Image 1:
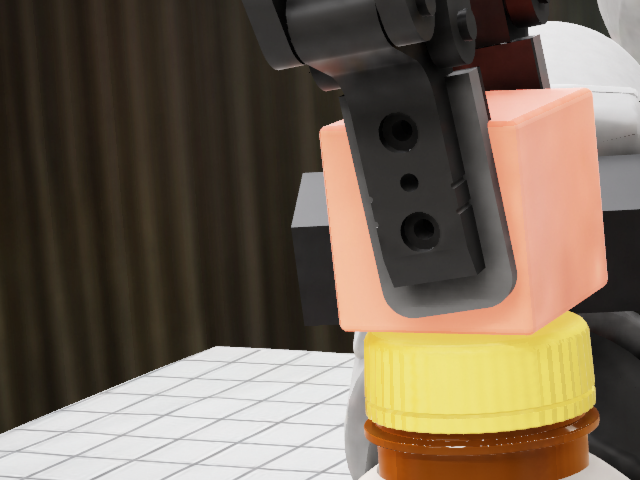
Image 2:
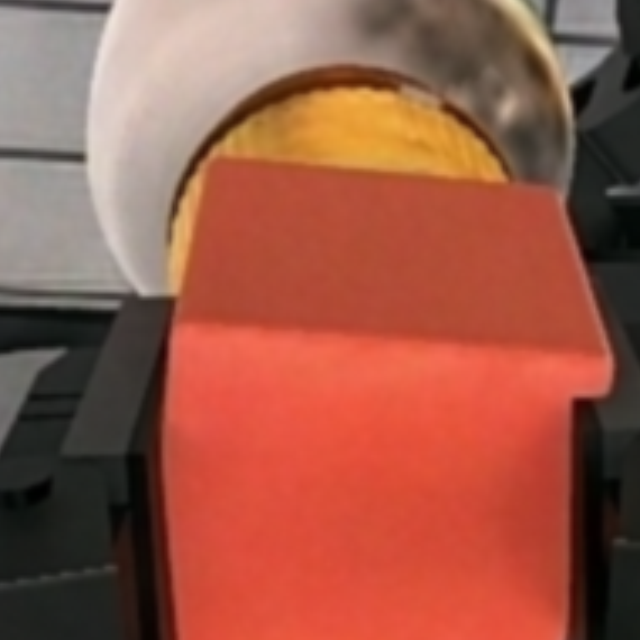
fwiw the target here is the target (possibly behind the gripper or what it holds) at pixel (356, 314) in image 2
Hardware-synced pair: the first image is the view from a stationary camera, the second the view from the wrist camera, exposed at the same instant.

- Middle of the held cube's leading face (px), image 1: [476, 308]
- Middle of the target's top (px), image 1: [475, 323]
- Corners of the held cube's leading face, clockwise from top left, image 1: [337, 333], [426, 283], [610, 285], [533, 337]
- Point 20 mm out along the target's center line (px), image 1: [468, 207]
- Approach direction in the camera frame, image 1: [0.07, 0.99, 0.15]
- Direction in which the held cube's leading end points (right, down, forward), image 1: [0.11, 0.98, 0.19]
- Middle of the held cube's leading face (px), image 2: [366, 326]
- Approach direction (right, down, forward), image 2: [-0.10, -0.34, 0.93]
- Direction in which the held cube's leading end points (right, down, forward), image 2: [-0.05, -0.33, 0.94]
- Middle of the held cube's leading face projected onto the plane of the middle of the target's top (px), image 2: [364, 314]
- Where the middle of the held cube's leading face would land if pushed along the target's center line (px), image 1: [477, 322]
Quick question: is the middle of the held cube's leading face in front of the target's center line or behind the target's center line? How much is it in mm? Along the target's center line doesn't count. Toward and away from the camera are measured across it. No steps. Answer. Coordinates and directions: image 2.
0.2 mm behind
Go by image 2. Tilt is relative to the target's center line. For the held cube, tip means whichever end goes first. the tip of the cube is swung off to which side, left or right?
right
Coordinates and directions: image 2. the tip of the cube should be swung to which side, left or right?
left
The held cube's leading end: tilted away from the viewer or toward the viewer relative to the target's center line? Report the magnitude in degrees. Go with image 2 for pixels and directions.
1° away
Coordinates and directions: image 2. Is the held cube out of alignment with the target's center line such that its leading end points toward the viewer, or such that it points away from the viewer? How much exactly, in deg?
1° away
